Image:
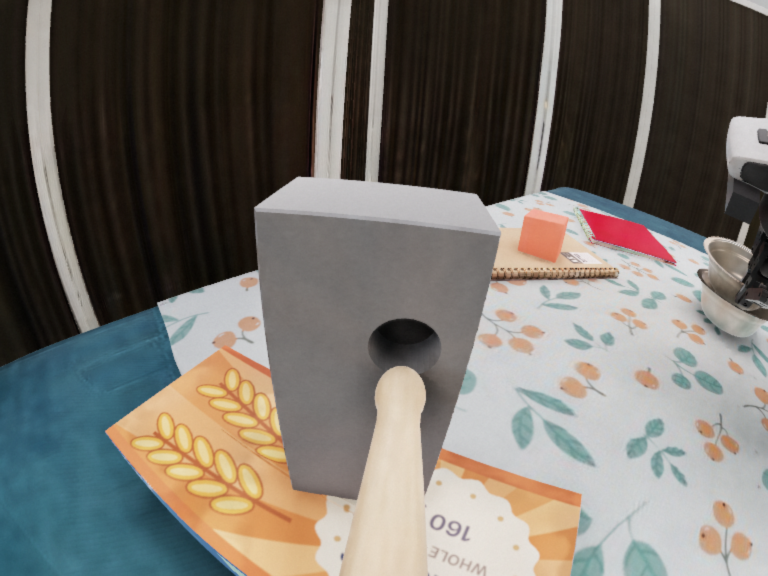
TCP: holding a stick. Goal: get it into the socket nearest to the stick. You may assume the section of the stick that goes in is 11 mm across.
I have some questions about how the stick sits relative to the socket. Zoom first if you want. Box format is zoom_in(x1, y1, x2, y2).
zoom_in(260, 290, 510, 540)
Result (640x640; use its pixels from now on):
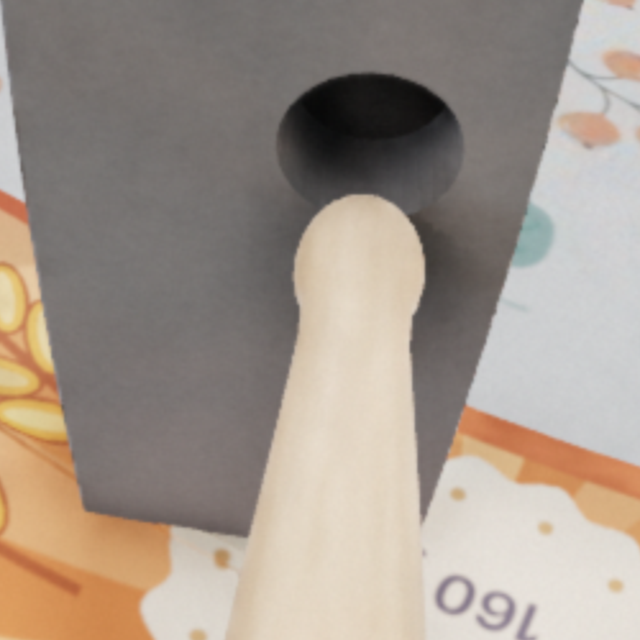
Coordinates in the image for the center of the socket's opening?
(369, 151)
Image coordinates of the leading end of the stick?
(364, 207)
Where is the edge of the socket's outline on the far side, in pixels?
(366, 220)
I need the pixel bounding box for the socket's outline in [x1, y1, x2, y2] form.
[275, 72, 464, 221]
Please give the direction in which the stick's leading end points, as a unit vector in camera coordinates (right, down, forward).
[0.09, -0.59, 0.80]
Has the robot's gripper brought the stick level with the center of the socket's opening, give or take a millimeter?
yes
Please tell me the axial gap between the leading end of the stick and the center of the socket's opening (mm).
1
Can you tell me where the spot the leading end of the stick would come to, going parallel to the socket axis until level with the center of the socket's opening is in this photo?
(364, 200)
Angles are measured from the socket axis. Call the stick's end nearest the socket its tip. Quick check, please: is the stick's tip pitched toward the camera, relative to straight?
Yes
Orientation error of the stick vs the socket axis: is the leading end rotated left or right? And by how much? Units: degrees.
1° right
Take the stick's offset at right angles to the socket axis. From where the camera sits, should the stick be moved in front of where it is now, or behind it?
in front
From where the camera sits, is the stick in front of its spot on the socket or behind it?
behind
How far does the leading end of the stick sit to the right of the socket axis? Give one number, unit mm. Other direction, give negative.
0
